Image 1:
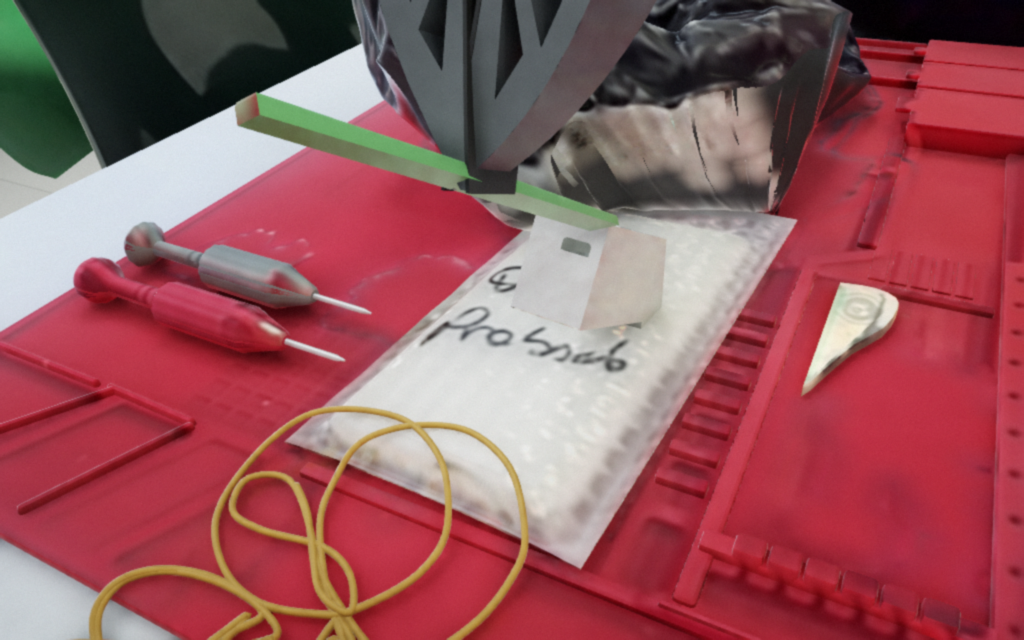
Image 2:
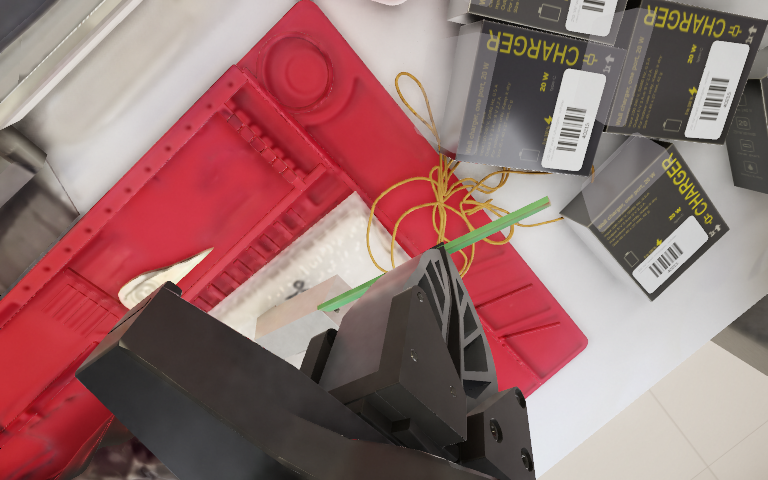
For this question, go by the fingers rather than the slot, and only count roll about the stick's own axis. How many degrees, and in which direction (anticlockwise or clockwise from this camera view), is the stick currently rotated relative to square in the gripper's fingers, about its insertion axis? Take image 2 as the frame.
24.8°, anticlockwise
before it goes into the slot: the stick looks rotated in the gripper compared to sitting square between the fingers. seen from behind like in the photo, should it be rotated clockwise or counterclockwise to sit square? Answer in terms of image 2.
clockwise
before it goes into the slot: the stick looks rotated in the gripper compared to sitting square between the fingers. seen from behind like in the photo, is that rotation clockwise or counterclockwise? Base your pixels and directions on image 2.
counterclockwise
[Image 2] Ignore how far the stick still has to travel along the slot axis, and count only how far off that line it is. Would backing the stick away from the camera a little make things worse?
No
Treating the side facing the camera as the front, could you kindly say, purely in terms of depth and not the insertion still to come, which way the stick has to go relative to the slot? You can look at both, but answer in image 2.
Toward the back
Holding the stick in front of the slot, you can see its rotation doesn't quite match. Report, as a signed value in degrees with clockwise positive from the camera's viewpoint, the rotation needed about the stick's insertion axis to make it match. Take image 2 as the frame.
+28.0 degrees
